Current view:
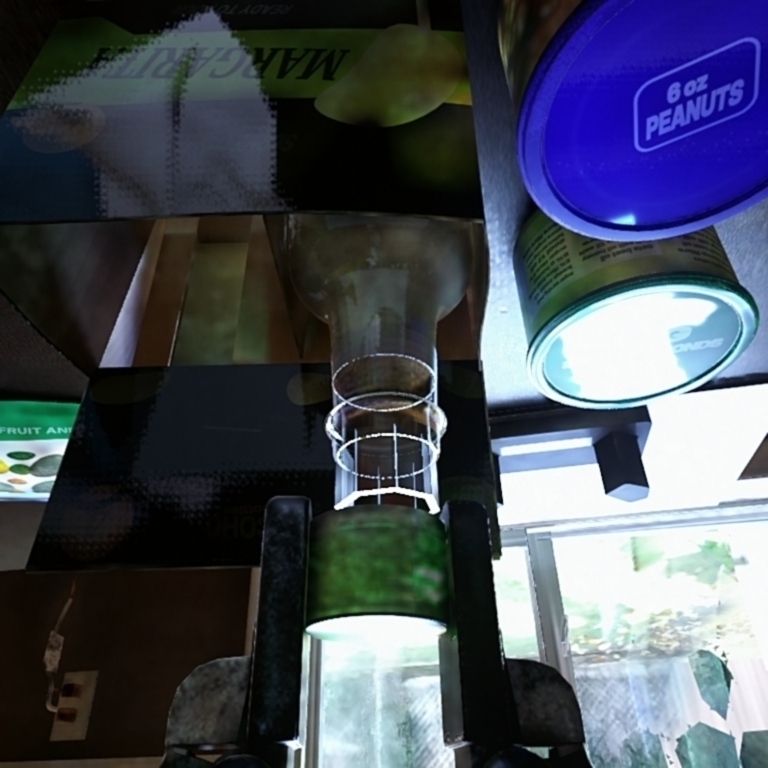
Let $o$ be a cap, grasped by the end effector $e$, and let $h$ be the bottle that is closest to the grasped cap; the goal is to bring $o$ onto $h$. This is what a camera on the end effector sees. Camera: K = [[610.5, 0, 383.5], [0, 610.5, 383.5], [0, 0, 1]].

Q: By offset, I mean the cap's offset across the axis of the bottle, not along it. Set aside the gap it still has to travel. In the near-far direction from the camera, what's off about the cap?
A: It's too near the camera.
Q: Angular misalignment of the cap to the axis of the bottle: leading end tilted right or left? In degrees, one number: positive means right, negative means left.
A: 0.5
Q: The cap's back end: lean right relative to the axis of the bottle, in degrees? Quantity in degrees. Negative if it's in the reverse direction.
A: -0.5
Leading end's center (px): (376, 529)
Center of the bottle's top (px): (387, 508)
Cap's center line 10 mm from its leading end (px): (376, 584)
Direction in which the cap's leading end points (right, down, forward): [-0.01, -0.84, 0.54]
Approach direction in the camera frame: [-0.02, -0.84, 0.54]
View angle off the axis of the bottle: 68.6°
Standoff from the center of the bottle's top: 6 mm
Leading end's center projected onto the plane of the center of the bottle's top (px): (375, 499)
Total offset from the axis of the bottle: 5 mm
